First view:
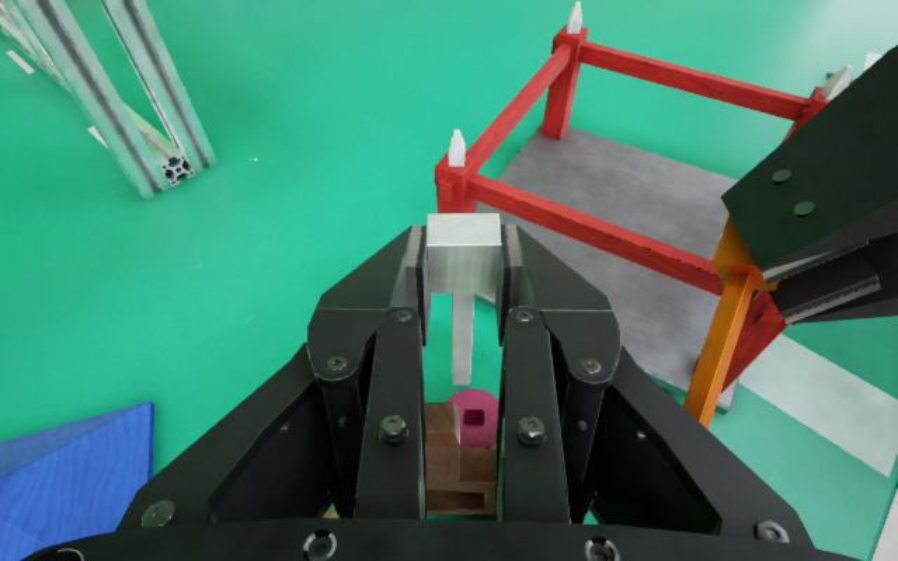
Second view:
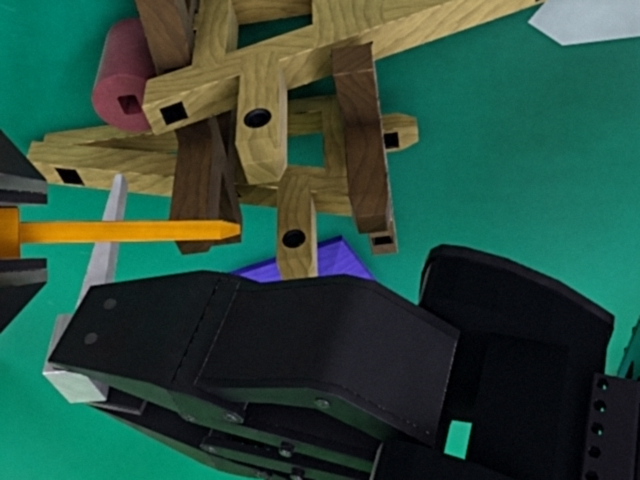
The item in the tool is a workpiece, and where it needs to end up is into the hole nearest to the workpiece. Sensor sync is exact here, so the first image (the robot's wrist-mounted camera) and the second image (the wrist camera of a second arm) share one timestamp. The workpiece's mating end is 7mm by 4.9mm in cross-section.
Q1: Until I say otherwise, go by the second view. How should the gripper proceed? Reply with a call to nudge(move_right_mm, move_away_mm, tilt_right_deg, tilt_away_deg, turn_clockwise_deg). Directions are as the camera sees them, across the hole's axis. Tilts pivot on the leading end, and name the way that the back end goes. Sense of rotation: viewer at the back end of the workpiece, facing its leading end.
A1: nudge(-2.5, -5.5, 1, -1, 0)
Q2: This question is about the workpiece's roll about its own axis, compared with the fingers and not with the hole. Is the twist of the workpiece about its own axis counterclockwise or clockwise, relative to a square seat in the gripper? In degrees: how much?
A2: 1.6° counterclockwise
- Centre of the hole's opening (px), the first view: (473,417)
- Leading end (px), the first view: (461,382)
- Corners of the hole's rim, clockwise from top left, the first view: (462,409), (484,409), (484,425), (463,425)
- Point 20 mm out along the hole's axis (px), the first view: (475,398)
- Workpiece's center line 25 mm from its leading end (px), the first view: (461,349)
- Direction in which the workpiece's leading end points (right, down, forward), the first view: [0.01, 0.64, 0.77]
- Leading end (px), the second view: (122,179)
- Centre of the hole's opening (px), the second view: (129,104)
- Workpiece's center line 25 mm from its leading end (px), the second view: (110,231)
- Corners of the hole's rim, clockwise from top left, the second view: (116,96), (135,94), (143,112), (125,115)
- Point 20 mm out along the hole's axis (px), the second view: (122,140)
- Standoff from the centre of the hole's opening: 35 mm
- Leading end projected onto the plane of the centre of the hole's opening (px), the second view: (134,116)
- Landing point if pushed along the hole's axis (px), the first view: (460,416)
